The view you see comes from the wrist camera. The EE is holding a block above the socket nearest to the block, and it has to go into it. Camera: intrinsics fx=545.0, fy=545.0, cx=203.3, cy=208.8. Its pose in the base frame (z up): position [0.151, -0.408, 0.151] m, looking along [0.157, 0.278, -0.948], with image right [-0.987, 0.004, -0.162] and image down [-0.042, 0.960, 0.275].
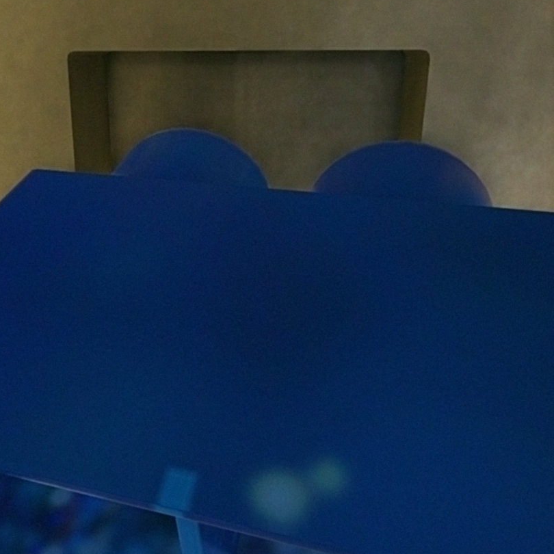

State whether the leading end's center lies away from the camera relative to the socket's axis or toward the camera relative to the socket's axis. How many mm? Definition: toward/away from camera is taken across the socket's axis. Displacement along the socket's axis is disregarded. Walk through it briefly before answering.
Leading end at (289, 275), socket at (236, 225)
Gap along the axis ≈ 11.6 mm
Pushed straight in, it lands at (290, 252)
Its miss has a component of 17.5 px away from the camera
Scale that way ≈ 4.72 px/mm
Offset = 17.5 / 4.72 = 3.7 mm
So: 3.7 mm away
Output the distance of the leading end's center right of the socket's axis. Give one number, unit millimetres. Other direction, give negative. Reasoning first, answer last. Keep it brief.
Leading end at (289, 275), socket at (236, 225)
Gap along the axis ≈ 11.6 mm
Pushed straight in, it lands at (290, 252)
Its miss has a component of 57.4 px right
Scale that way ≈ 5.03 px/mm
Offset = 57.4 / 5.03 = 11.4 mm
So: 11.4
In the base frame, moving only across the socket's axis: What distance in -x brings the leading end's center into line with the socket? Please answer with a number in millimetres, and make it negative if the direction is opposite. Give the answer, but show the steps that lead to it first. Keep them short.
Move right ≈ -11.4 mm, along [-0.99, 0.14, 0.00]
Move away from the camera ≈ -3.7 mm, along [0.14, 0.99, 0.00]
x: -11.4 × -0.99 + -3.7 × 0.14 = 10.8 mm
So: -10.8
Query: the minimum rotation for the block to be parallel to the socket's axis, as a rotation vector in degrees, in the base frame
[18, -6, 0]
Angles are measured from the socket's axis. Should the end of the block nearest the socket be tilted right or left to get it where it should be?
left
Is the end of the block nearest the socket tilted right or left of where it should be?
right
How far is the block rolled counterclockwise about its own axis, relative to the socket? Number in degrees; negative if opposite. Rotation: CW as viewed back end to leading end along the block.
0
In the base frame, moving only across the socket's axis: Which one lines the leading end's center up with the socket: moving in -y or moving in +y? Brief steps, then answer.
Move right ≈ -11.4 mm, along [-0.99, 0.14, 0.00]
Move away from the camera ≈ -3.7 mm, along [0.14, 0.99, 0.00]
y: -11.4 × 0.14 + -3.7 × 0.99 = -5.3 mm
So: -y
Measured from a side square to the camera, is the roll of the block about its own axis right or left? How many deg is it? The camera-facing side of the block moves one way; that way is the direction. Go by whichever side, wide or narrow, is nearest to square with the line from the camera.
8° left
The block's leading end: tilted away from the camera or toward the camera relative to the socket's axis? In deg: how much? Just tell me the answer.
19° toward
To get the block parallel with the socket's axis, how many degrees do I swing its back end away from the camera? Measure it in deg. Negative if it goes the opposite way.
-19
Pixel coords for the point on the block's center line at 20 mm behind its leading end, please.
(271, 361)
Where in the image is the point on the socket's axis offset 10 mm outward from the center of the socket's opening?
(231, 241)
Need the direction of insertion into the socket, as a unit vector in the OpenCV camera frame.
[0.16, -0.28, 0.95]
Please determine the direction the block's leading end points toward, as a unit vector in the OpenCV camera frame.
[0.26, -0.56, 0.79]
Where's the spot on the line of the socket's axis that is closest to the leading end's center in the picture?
(230, 244)
